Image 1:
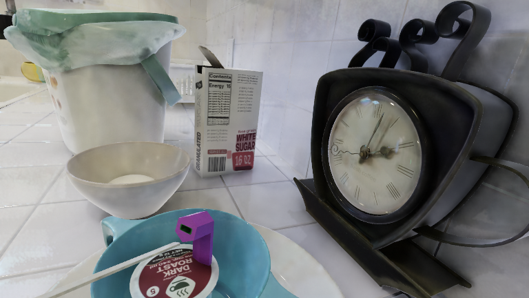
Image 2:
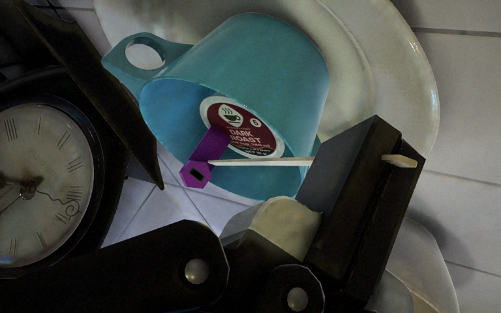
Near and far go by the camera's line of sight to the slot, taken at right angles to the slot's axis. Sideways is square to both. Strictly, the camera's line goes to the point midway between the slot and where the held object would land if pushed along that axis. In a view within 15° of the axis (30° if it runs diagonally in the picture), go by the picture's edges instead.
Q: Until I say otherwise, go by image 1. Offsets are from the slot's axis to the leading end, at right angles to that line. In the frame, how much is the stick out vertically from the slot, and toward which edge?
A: 5.4 mm, toward the bottom edge
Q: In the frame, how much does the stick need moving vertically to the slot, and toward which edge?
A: 5.4 mm, toward the top edge
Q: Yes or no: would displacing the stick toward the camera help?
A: Yes
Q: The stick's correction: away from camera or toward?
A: Toward the camera.
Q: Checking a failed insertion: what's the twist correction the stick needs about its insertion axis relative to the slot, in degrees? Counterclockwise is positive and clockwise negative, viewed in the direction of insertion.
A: -18.8°
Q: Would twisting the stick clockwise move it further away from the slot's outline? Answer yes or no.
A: No
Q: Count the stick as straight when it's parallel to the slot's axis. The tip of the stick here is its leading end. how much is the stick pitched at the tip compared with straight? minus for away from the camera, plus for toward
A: +4.7°
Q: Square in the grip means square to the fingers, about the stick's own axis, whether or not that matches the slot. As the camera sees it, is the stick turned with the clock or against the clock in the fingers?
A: against
